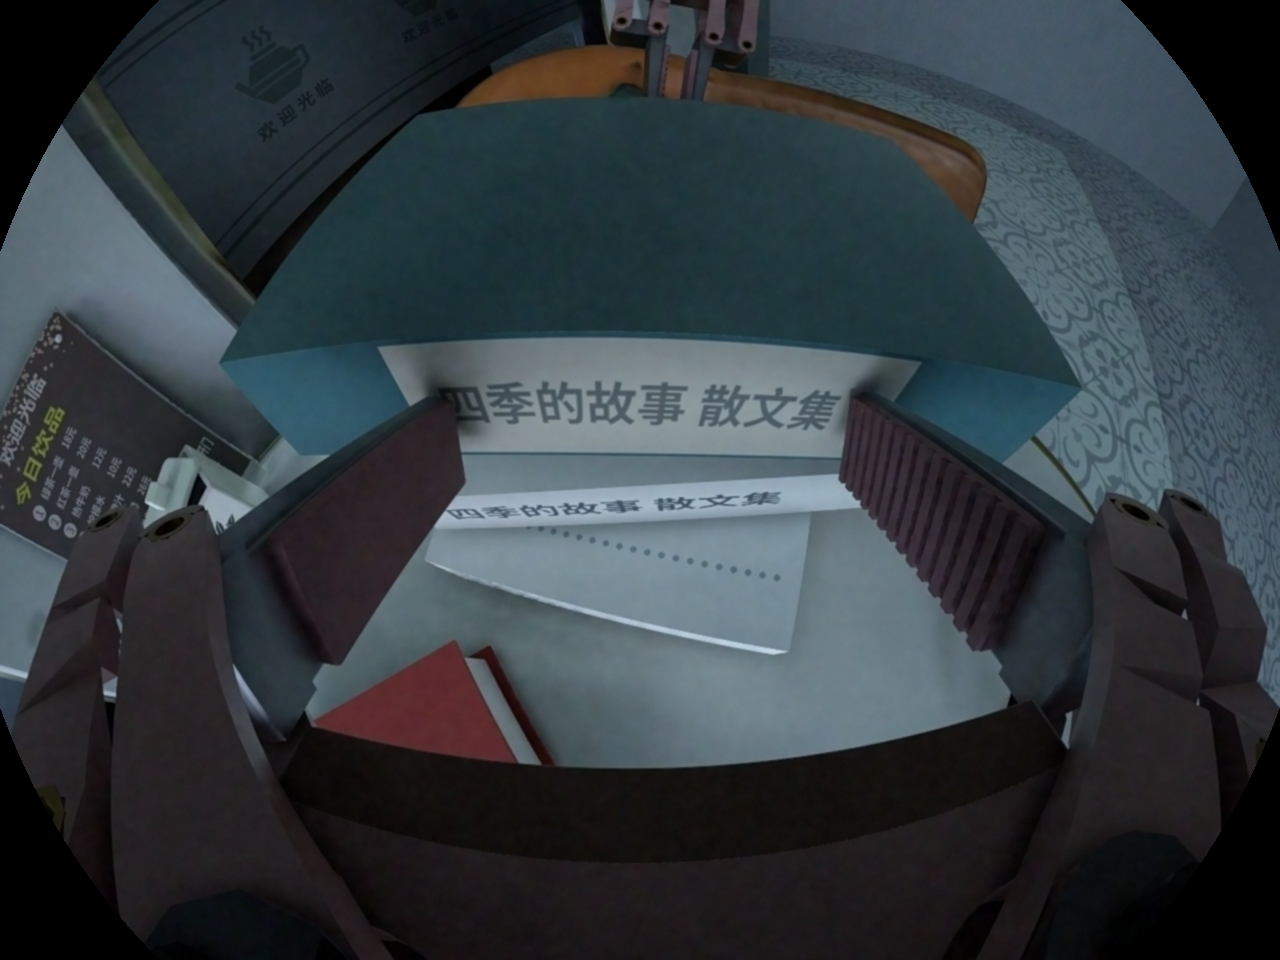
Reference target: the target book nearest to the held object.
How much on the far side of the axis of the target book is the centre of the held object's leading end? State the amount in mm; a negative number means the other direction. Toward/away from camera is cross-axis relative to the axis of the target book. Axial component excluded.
-11.6

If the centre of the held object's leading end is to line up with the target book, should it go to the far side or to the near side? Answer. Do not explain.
Far side

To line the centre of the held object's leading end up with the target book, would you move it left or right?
Right

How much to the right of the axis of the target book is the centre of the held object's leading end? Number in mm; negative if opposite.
-1.8

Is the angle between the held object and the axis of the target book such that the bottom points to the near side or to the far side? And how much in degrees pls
5 degrees to the near side

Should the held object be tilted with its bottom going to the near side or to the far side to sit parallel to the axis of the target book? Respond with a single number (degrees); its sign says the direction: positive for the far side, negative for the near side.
5

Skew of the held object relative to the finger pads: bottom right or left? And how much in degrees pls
3 degrees left

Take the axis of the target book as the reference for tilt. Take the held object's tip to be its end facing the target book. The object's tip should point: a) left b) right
b
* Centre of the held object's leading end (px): (662, 269)
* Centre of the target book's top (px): (672, 314)
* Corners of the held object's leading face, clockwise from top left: (435, 189), (864, 207), (999, 465), (300, 455)
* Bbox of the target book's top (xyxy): [390, 212, 980, 500]
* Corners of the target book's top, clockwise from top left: (459, 246), (873, 212), (980, 465), (390, 500)
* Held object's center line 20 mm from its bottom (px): (667, 221)
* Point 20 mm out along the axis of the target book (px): (669, 281)
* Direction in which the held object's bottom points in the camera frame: [-0.04, 0.47, 0.88]
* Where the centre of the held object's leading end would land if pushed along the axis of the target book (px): (670, 335)
